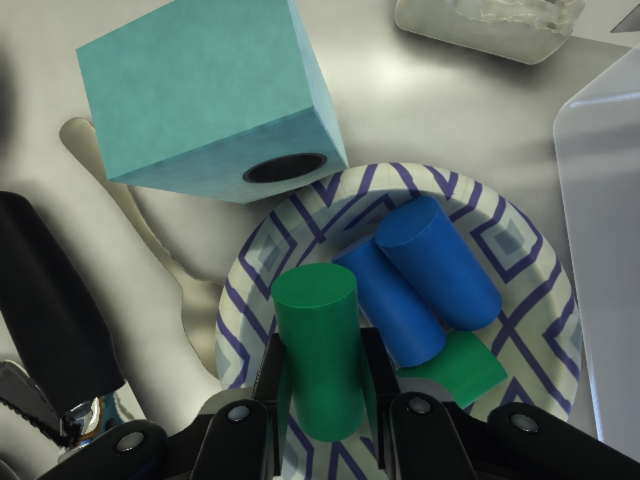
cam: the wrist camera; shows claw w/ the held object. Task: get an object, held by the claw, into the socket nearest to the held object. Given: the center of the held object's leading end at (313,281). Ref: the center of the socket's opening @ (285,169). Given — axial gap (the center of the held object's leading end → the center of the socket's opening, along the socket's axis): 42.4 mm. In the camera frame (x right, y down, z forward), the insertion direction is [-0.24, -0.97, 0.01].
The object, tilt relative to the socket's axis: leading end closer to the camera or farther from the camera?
Closer
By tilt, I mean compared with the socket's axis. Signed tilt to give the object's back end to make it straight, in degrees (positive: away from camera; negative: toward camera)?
-22.8°
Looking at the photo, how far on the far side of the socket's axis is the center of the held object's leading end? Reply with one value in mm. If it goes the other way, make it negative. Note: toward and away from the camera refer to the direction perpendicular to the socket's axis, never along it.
-15.7
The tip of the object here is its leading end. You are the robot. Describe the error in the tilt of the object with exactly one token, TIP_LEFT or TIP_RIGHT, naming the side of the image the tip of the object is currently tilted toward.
TIP_RIGHT
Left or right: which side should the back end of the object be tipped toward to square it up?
Right
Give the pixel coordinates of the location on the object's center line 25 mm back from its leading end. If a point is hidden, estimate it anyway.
(321,342)
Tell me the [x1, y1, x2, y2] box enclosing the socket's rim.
[247, 155, 322, 181]
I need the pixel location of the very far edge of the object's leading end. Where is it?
(310,263)
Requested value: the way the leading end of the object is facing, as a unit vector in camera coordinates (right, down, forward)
[-0.11, -0.92, -0.37]
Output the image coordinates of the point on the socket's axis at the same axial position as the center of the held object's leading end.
(312,276)
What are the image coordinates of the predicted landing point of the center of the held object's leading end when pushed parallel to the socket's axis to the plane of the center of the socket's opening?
(282,157)
